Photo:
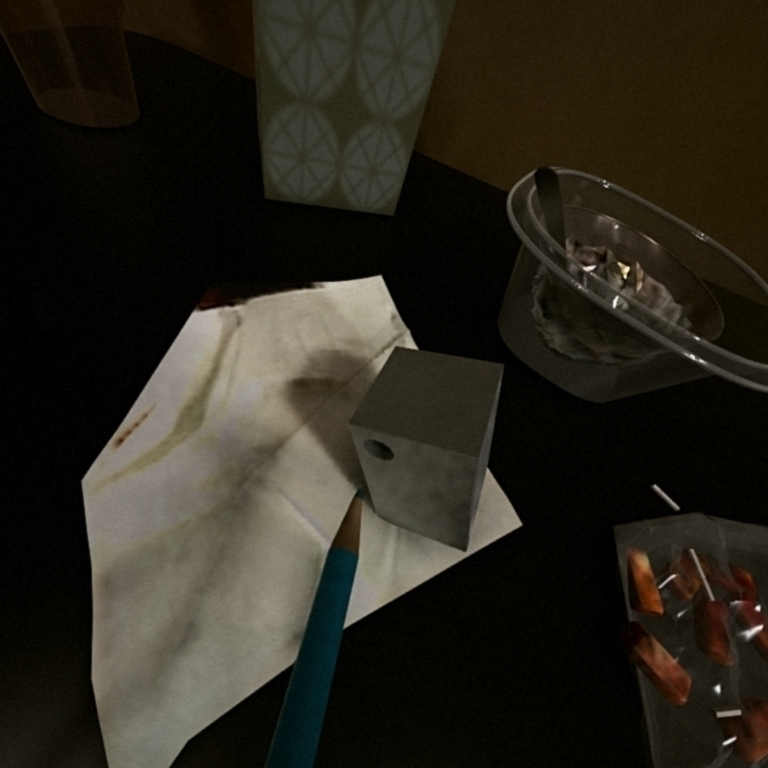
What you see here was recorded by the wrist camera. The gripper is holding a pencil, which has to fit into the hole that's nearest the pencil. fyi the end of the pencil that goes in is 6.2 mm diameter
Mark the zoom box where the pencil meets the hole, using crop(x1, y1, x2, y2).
crop(280, 350, 500, 570)
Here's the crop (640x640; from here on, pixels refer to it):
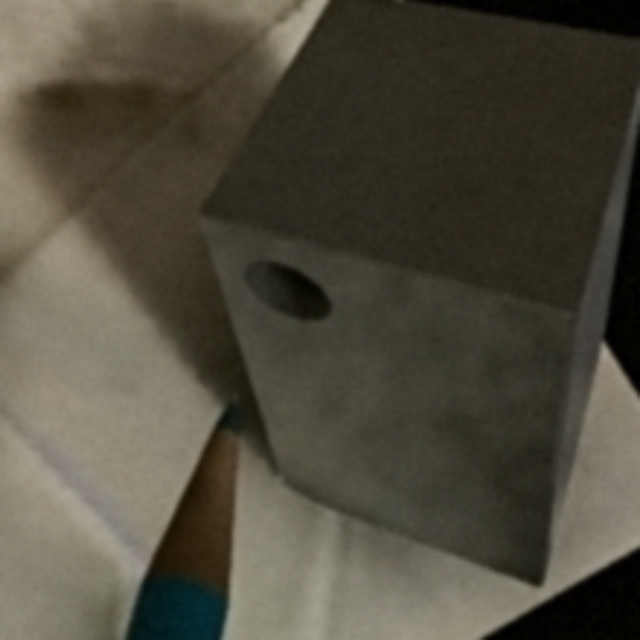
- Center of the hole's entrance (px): (286, 291)
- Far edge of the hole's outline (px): (276, 311)
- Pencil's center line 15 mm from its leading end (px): (199, 536)
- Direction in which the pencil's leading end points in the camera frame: [0.17, -0.63, 0.76]
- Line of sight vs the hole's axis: 62°
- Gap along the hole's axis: 11.4 mm
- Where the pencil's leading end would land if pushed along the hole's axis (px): (289, 282)
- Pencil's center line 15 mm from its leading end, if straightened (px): (161, 534)

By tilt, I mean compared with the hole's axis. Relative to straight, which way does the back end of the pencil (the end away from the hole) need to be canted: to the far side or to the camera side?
Far side

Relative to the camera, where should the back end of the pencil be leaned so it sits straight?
Away from the camera

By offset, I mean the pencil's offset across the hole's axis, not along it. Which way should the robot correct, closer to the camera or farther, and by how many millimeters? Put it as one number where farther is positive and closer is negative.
+2.0 mm

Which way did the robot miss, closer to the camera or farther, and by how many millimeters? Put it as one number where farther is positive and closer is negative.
-2.0 mm

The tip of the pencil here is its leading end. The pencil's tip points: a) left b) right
a

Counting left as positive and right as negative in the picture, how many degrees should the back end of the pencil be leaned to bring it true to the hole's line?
11°
